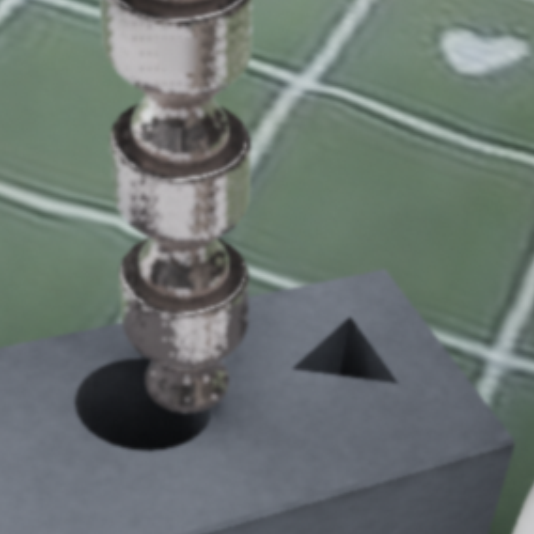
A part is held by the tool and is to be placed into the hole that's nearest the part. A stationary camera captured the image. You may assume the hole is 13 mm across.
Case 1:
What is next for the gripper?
Swing the part's rear end 5 degrees to the right and 3 degrees away from the viewer, pivoting on its lower end. Shift the part 3.9 mm to the left. Then push it straight in.
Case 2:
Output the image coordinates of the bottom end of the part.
[187, 385]
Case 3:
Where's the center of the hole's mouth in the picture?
[145, 403]
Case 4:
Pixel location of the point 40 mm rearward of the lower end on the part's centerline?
[178, 54]
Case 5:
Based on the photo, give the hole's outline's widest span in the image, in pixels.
138 px
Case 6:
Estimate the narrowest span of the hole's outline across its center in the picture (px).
91 px
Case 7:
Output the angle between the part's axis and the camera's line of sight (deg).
43 degrees
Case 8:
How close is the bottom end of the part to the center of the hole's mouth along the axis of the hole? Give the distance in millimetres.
2.5 mm
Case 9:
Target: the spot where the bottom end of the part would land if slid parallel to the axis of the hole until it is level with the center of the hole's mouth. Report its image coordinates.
[186, 403]
